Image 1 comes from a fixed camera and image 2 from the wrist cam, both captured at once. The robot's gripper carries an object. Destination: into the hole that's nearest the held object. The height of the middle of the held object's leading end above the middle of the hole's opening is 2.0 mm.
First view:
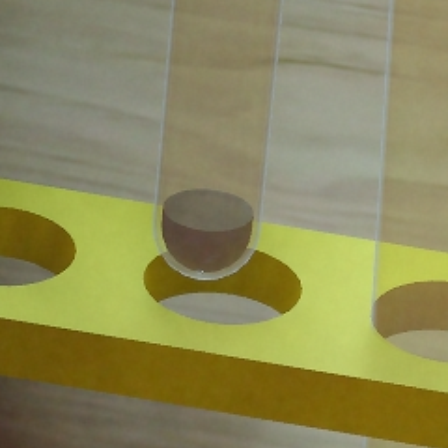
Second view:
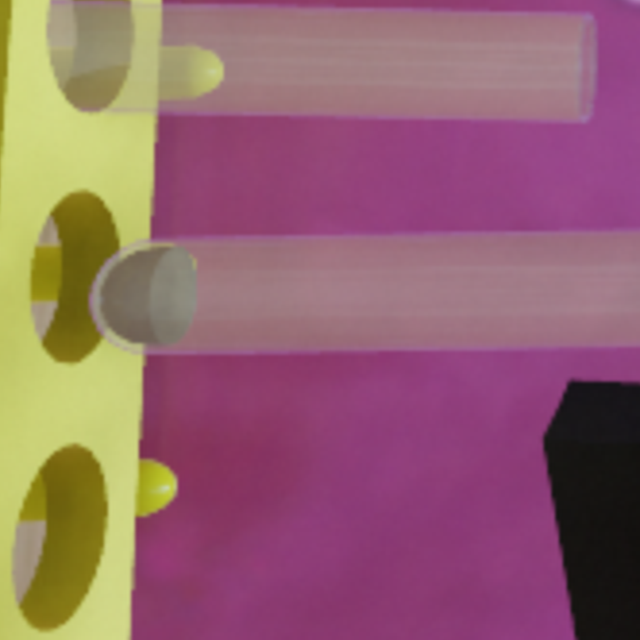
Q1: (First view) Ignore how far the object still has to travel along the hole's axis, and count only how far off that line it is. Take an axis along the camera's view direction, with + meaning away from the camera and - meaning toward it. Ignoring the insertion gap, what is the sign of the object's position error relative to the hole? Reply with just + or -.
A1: -
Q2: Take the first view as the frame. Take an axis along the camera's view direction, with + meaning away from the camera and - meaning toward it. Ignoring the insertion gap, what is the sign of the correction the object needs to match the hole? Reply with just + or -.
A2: +
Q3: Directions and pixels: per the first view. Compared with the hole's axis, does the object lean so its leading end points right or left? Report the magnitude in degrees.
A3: Right, 0.4°
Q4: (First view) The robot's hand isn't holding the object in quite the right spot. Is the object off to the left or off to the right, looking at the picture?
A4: It's off to the left.
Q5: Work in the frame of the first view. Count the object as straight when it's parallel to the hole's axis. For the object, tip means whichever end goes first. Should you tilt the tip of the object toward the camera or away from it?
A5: away
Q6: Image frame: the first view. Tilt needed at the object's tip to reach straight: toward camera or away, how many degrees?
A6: Away, 2.1°
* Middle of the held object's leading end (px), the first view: (202, 273)
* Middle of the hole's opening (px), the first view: (222, 283)
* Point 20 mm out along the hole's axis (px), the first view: (235, 159)
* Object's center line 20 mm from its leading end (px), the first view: (214, 145)
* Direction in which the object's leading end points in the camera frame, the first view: [-0.11, 0.89, 0.45]
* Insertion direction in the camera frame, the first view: [-0.12, 0.87, 0.48]
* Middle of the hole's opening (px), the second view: (77, 276)
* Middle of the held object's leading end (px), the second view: (98, 296)
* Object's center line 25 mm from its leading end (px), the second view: (287, 293)
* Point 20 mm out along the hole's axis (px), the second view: (232, 271)
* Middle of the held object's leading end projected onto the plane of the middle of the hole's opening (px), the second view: (82, 297)
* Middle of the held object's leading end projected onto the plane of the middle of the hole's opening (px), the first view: (201, 285)
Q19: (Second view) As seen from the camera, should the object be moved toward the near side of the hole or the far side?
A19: near
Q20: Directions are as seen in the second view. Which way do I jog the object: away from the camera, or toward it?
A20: toward
